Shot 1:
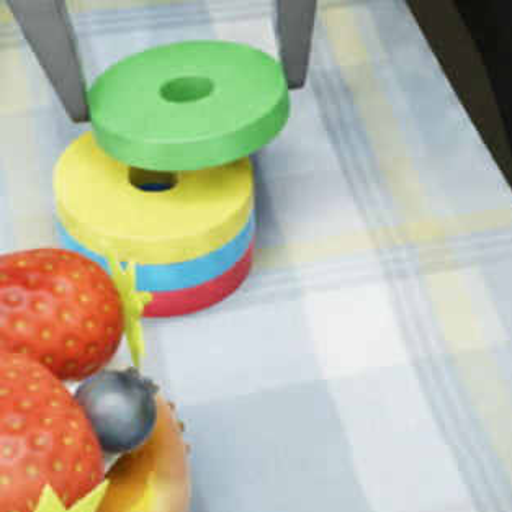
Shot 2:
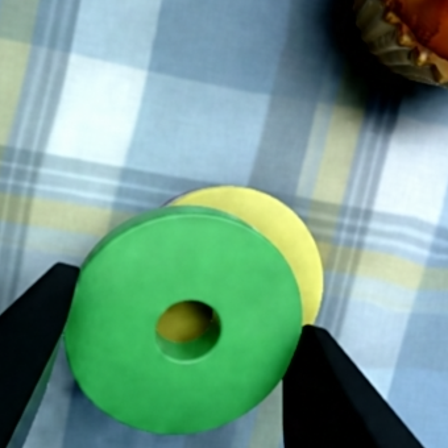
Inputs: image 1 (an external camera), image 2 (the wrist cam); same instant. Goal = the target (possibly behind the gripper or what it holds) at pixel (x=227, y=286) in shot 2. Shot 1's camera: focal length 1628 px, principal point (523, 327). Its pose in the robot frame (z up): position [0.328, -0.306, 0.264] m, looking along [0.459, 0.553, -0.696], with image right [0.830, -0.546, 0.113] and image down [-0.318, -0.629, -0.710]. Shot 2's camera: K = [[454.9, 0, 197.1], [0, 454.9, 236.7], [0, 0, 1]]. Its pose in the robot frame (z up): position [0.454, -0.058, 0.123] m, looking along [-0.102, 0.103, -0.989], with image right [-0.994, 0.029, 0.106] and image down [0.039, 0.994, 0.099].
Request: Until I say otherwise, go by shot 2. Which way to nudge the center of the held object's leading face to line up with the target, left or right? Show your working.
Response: Leading end at (182, 313), target at (227, 286)
Gap along the axis ≈ 10.1 mm
Pushed straight on, it lands at (179, 301)
Its miss has a component of 48.6 px left
Scale that way ≈ 4.51 px/mm
Offset = 48.6 / 4.51 = 10.8 mm
Final answer: Right

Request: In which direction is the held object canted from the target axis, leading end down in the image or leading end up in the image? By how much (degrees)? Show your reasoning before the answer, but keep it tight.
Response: Leading end at (182, 313)
10 mm back along its center line: (190, 337)
If it were straight, that would be at (186, 328)
The difference has a component of 8.7 px down in the image
At about 5.53 px/mm, that's 8.7 / 5.53 = 1.6 mm
Its back end leans asin(1.6 / 10) = 9° that way, so its leading end points up in the image
Final answer: 9° up

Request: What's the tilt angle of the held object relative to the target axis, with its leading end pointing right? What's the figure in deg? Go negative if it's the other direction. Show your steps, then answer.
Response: Leading end at (182, 313)
10 mm back along its center line: (190, 337)
If it were straight, that would be at (186, 328)
The difference has a component of 3.8 px right
At about 5.66 px/mm, that's 3.8 / 5.66 = 0.7 mm
Its back end leans asin(0.7 / 10) = 4° that way, so its leading end points left
Final answer: -4

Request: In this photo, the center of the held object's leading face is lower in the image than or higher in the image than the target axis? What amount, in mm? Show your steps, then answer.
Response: Leading end at (182, 313), target at (227, 286)
Gap along the axis ≈ 10.1 mm
Pushed straight on, it lands at (179, 301)
Its miss has a component of 14.1 px down in the image
Scale that way ≈ 4.46 px/mm
Offset = 14.1 / 4.46 = 3.2 mm
Final answer: 3.2 mm lower

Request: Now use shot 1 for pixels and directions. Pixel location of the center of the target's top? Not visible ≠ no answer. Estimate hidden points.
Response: (154, 173)

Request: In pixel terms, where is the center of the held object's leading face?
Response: (192, 118)

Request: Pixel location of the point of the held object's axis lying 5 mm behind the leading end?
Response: (188, 99)

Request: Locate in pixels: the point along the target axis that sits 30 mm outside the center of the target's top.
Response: (148, 63)

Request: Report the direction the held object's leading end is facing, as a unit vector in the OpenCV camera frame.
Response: [0.03, 0.78, 0.63]

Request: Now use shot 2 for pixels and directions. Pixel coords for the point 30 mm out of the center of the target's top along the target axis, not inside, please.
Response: (261, 325)

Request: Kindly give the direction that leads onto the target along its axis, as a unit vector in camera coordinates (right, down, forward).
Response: [-0.11, -0.10, 0.99]

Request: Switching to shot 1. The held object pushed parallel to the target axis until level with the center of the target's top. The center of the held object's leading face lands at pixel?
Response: (193, 153)
